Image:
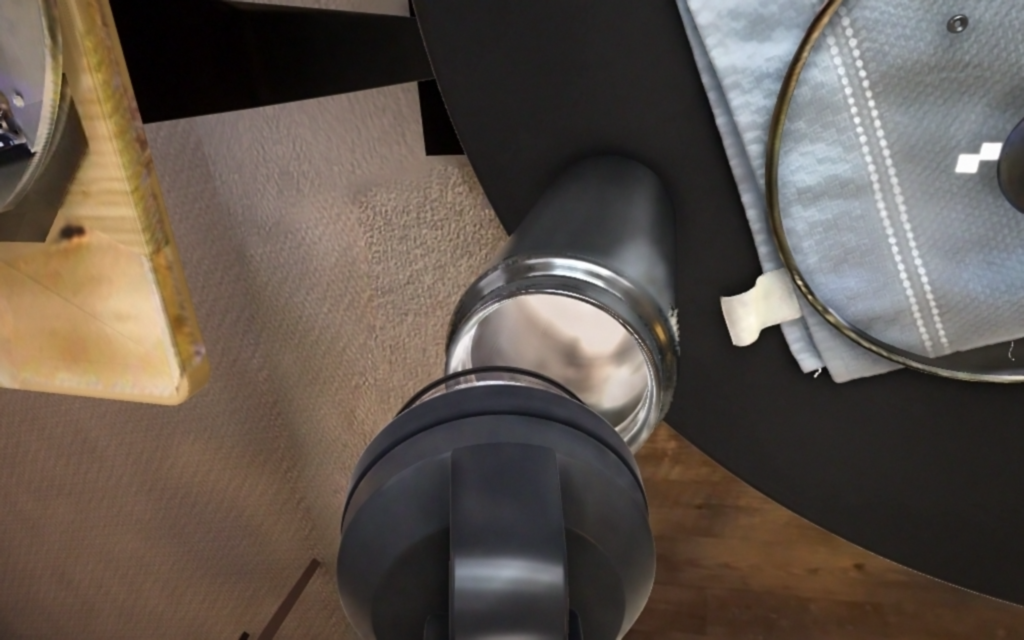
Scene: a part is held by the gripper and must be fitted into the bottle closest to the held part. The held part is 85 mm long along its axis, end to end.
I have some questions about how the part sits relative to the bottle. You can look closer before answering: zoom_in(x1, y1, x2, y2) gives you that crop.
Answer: zoom_in(140, 50, 730, 640)
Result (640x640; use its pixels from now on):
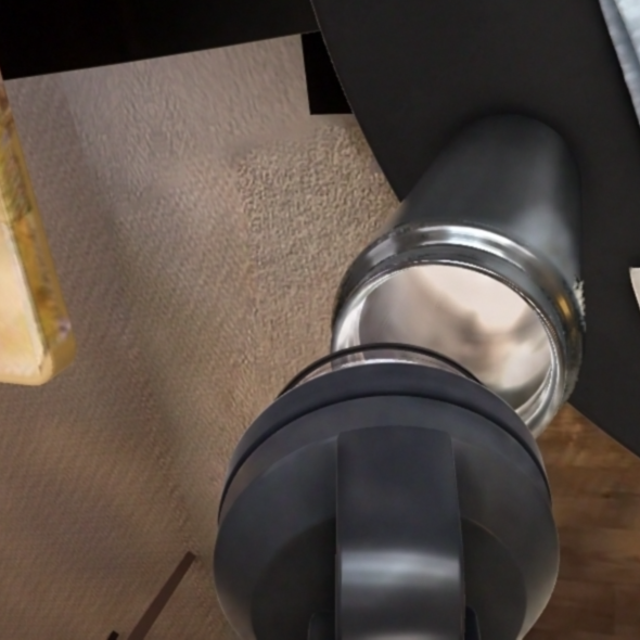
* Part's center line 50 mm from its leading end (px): (389, 591)
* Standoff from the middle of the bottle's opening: 31 mm
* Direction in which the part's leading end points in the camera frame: [-0.05, -0.38, 0.92]

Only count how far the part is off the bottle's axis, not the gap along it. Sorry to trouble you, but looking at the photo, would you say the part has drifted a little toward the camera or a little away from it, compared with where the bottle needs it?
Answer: away

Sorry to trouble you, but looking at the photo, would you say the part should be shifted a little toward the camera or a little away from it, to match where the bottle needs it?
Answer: toward

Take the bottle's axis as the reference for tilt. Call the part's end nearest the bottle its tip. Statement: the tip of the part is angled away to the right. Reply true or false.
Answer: false

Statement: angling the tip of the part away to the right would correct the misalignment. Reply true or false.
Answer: true
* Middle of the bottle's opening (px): (443, 370)

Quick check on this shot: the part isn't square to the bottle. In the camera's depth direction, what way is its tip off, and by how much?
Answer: Away from the camera, 6°

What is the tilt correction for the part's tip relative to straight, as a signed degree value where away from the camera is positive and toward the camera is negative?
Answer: -6°

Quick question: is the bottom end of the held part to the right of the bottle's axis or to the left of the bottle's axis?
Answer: Left

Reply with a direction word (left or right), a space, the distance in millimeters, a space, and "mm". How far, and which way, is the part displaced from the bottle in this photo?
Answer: left 8 mm
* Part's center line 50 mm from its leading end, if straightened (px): (326, 591)
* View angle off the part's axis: 35°
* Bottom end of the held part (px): (384, 448)
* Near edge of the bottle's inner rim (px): (480, 273)
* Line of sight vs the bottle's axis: 32°
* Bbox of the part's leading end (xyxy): [261, 340, 504, 543]
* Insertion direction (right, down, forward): [0.22, -0.40, 0.89]
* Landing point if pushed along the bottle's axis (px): (408, 389)
